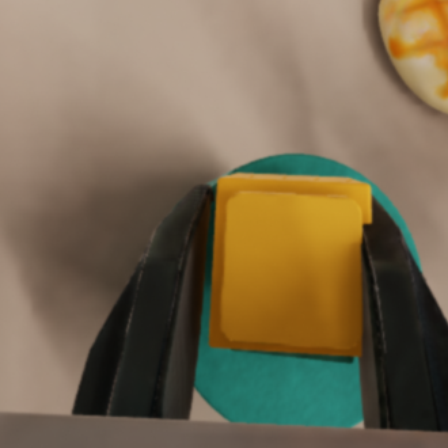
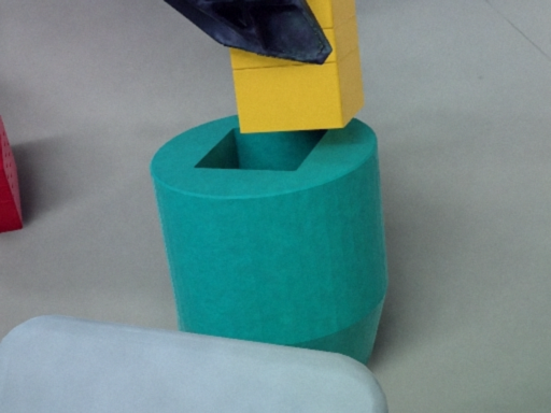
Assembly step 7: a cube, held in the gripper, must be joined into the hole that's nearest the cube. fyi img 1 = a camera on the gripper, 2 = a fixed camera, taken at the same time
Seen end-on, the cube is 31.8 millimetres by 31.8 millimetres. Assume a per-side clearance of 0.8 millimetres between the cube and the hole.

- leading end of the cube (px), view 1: (291, 237)
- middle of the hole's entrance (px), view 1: (297, 288)
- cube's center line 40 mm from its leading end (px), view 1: (291, 265)
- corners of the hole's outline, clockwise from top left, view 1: (245, 216), (361, 230), (353, 363), (229, 350)
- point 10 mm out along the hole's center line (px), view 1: (303, 295)
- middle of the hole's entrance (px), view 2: (262, 147)
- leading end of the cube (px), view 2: (304, 118)
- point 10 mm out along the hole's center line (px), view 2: (258, 118)
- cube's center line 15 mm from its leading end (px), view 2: (299, 70)
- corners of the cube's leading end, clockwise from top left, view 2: (239, 133), (269, 110), (364, 104), (343, 127)
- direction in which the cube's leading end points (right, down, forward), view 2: [0.12, 0.95, 0.28]
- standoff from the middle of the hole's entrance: 8 mm
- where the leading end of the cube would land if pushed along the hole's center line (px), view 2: (307, 143)
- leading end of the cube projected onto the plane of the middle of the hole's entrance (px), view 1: (287, 234)
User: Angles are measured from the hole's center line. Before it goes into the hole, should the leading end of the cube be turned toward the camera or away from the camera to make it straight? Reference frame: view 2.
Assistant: away
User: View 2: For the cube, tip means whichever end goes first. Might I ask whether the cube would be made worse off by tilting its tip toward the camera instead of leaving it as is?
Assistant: Yes
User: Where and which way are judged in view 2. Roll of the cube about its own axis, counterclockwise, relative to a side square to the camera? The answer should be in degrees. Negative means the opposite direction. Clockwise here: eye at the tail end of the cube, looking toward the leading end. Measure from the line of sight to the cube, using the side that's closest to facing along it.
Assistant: -15.9
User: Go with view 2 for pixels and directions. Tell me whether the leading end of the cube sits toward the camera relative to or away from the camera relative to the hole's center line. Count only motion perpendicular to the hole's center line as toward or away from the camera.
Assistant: toward
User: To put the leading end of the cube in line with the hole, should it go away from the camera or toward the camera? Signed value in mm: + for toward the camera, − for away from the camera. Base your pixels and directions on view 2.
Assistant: -1
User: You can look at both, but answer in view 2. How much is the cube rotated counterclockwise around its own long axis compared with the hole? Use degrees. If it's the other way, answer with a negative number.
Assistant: 4.6
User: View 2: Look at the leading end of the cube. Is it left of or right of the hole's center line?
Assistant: right
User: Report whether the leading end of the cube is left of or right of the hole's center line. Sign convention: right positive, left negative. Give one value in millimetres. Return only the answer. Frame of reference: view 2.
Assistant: 14
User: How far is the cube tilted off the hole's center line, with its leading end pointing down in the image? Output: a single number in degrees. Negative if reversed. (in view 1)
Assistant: -2.0
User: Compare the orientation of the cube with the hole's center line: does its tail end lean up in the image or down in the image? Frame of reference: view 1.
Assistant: down
